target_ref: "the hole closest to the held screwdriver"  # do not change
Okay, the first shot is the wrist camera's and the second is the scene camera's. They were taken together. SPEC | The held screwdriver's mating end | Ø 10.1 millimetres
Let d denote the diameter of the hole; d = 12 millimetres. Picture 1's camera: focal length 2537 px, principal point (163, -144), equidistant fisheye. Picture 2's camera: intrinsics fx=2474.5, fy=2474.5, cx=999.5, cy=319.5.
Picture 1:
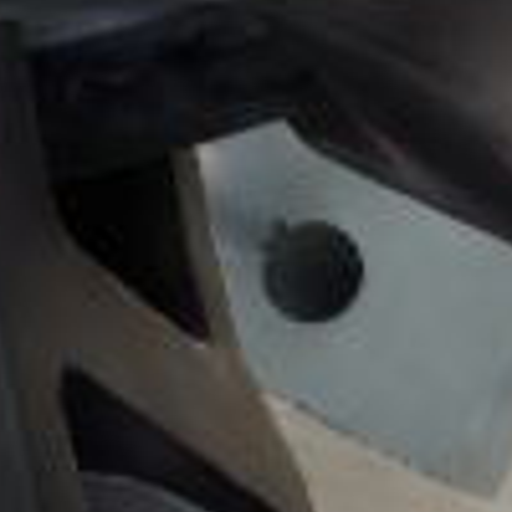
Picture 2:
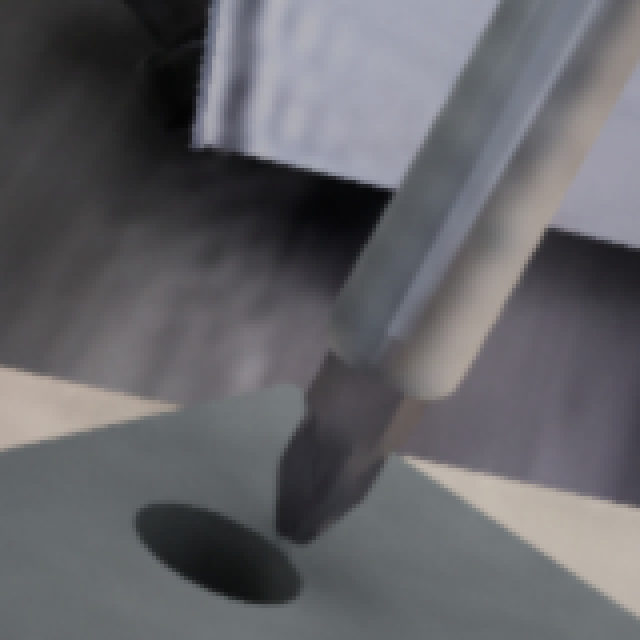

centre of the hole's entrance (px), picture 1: (312, 272)
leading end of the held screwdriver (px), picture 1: (273, 235)
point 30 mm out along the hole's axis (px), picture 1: (250, 231)
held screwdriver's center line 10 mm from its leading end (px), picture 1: (245, 220)
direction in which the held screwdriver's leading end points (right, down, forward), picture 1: [0.36, 0.30, 0.88]
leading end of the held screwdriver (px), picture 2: (291, 536)
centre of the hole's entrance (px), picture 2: (219, 553)
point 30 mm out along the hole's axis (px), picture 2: (424, 174)
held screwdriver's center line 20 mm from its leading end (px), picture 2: (427, 288)
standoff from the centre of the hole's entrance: 1.3 mm
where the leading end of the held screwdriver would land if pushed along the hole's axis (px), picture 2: (282, 551)
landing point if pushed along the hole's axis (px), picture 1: (276, 237)
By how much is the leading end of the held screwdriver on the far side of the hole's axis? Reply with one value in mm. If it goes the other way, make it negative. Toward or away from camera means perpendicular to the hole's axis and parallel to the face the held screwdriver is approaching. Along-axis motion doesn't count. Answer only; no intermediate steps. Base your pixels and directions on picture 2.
4.8
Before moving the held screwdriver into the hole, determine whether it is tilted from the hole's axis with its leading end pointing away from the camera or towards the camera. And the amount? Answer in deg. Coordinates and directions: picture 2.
5 degrees towards
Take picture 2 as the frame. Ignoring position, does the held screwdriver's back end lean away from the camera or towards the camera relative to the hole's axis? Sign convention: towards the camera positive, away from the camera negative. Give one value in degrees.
-5
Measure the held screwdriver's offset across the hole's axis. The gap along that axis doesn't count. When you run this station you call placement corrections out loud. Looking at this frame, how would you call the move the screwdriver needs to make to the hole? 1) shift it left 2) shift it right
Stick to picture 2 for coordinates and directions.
1
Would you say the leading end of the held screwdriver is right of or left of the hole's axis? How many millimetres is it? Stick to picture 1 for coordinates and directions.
4.2 mm left
